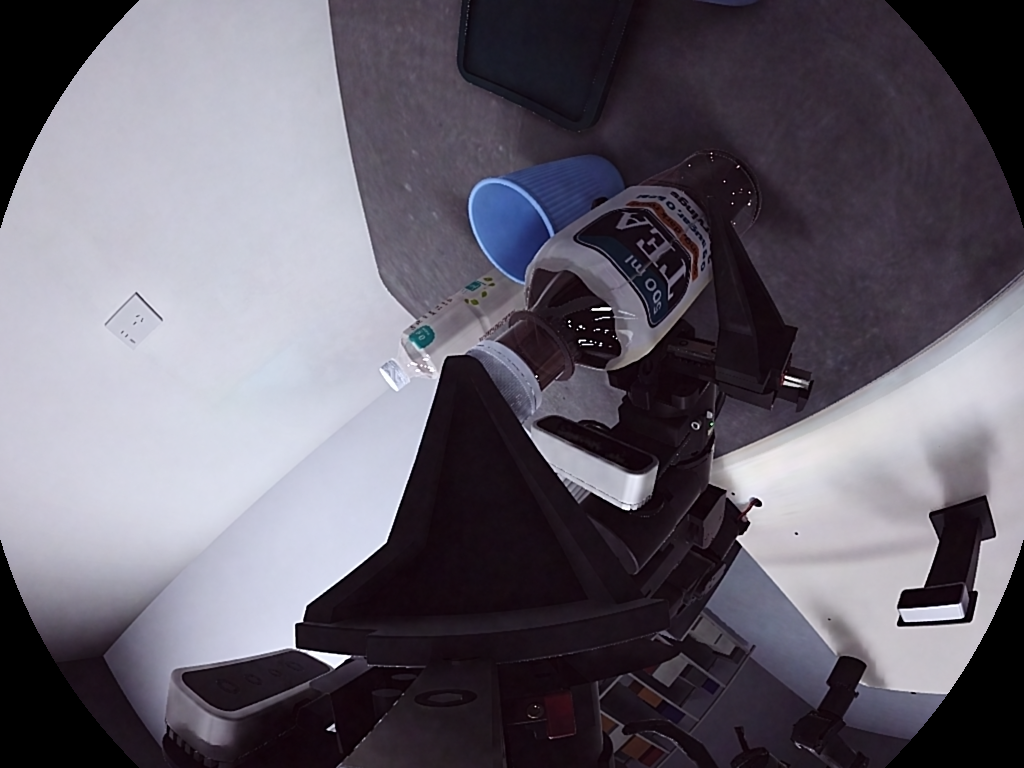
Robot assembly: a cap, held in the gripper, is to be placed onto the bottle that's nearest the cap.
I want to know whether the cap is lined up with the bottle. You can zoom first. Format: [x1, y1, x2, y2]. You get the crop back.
[450, 310, 560, 420]
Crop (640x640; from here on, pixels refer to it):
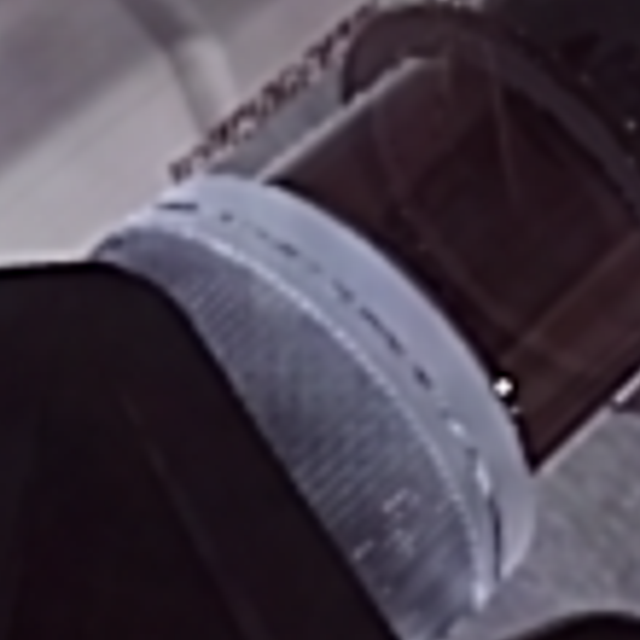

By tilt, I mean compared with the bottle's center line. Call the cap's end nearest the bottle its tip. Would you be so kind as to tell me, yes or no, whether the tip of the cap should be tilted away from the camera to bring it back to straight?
No

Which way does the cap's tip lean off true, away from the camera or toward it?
Away
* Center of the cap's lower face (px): (337, 382)
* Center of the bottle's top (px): (370, 351)
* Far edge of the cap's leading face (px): (262, 449)
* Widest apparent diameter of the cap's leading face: 509 px
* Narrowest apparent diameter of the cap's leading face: 223 px
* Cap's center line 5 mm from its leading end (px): (280, 435)
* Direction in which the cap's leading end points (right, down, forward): [0.66, -0.62, 0.43]
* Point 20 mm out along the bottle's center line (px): (124, 568)
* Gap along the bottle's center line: 2.9 mm
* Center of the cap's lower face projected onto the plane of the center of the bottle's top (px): (371, 353)
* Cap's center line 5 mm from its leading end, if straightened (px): (277, 435)
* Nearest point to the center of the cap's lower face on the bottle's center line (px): (337, 381)
